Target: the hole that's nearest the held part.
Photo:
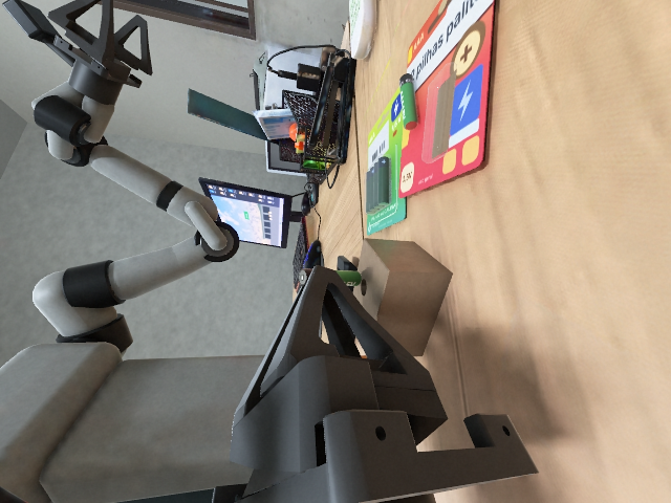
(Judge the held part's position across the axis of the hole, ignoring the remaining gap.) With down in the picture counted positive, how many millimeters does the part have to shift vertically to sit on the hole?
5.9 mm
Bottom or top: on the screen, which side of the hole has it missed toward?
top
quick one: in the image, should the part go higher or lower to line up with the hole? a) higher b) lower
b
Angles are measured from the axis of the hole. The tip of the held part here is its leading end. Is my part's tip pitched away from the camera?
Yes.
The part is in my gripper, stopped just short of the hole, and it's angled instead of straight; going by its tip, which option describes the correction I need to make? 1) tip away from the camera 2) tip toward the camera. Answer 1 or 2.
2
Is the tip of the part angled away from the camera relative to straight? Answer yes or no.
yes
